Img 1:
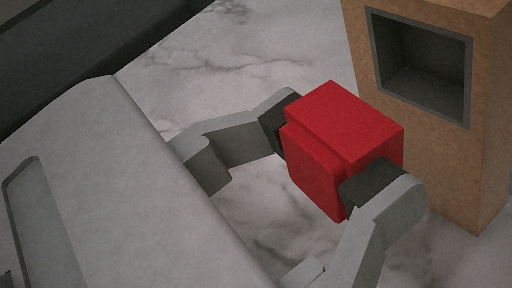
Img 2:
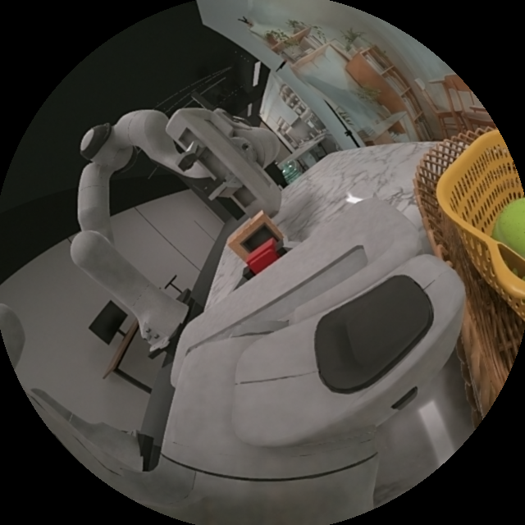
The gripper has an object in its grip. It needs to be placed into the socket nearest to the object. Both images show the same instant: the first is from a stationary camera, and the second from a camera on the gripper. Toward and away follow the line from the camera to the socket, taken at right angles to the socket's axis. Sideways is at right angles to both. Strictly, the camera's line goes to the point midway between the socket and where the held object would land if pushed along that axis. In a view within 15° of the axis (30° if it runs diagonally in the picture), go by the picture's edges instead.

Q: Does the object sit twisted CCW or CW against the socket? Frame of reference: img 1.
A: It sits twisted 2° CW.
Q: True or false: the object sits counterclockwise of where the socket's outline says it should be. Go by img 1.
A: False.
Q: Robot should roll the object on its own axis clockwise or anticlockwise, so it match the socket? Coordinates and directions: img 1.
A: anticlockwise
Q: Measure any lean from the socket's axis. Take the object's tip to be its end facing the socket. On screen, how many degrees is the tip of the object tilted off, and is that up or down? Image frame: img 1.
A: 9°, down
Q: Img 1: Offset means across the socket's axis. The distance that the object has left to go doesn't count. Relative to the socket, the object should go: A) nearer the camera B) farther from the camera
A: A
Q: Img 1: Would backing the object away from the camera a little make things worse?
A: Yes
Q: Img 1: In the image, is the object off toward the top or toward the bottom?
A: Bottom
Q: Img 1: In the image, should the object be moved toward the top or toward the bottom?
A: Top
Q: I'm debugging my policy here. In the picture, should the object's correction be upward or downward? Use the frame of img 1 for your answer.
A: Upward
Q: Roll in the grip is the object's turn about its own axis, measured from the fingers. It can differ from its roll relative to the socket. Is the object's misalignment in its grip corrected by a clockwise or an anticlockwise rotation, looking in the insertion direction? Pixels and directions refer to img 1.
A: Anticlockwise
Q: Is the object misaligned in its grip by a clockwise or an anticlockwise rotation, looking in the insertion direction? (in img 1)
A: Clockwise
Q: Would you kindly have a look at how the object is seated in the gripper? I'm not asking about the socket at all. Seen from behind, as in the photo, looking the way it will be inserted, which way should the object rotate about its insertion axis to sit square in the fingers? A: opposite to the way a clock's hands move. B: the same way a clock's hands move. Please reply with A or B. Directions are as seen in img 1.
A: A
